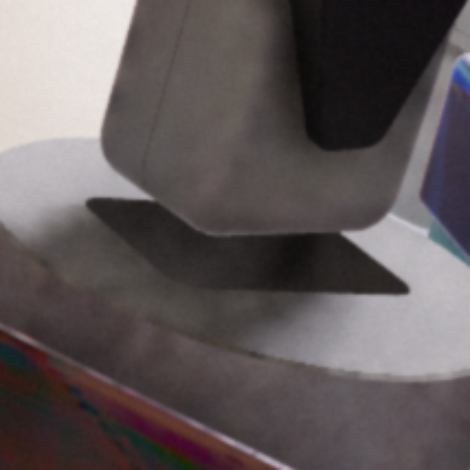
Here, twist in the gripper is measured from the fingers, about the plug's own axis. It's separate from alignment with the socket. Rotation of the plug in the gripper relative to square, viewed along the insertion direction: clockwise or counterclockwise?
Counterclockwise
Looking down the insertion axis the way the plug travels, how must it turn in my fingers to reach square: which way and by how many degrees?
Clockwise, 7.6 degrees
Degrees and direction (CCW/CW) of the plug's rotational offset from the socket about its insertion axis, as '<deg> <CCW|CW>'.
6.9 CCW
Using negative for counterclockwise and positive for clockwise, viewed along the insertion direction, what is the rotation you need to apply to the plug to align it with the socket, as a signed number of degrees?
+6.9°
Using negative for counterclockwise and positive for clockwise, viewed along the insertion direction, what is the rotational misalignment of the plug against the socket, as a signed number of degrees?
-6.9°
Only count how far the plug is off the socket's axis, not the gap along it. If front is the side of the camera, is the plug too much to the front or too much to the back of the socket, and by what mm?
Too much to the back, 7.5 mm.
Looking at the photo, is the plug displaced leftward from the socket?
Yes
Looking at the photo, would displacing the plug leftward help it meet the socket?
No
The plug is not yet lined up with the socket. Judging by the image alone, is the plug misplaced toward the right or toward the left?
Toward the left
